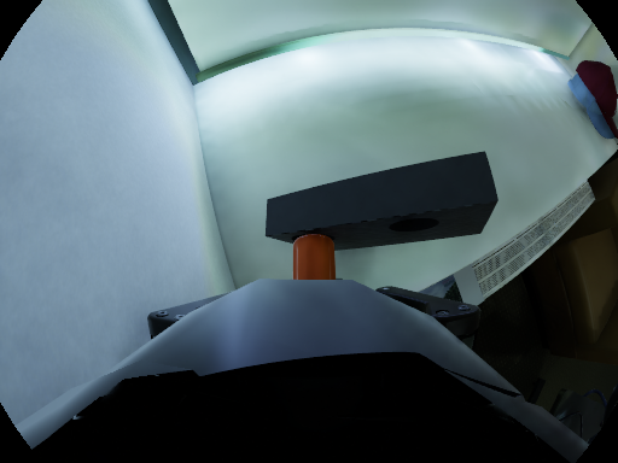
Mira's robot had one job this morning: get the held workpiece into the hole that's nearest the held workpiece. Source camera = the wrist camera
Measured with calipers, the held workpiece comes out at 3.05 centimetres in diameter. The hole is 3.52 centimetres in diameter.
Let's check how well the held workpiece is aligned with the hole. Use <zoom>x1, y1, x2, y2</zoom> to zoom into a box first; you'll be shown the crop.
<zoom>260, 170, 390, 300</zoom>
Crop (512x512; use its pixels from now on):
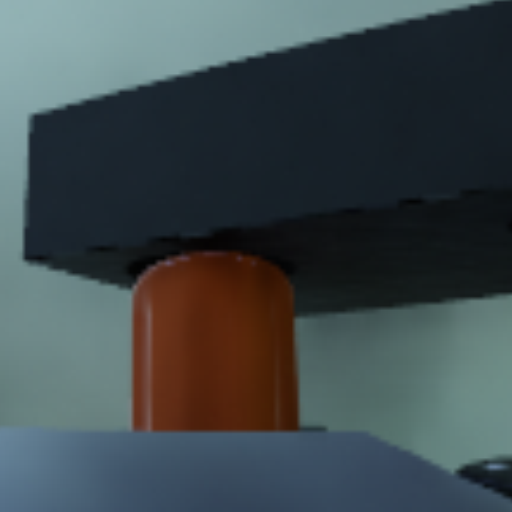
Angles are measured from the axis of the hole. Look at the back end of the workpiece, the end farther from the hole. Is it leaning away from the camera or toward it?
Toward it
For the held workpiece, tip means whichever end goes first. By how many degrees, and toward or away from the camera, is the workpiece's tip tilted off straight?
11 degrees, away from the camera.
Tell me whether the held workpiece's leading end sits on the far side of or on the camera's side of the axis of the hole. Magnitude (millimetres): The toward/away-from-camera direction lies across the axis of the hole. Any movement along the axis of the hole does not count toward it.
Hard to tell from this view: probably between 24.0 mm to the camera's side and 4.0 mm to the camera's side. I'd look again from closer, or from another side.
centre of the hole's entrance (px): (211, 270)
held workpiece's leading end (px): (212, 276)
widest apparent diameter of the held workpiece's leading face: 144 px
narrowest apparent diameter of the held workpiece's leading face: 56 px
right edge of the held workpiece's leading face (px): (284, 274)
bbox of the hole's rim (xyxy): [124, 251, 297, 286]
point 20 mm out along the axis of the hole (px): (211, 369)
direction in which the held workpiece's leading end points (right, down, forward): [-0.01, -0.91, 0.42]
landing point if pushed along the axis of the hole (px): (212, 258)
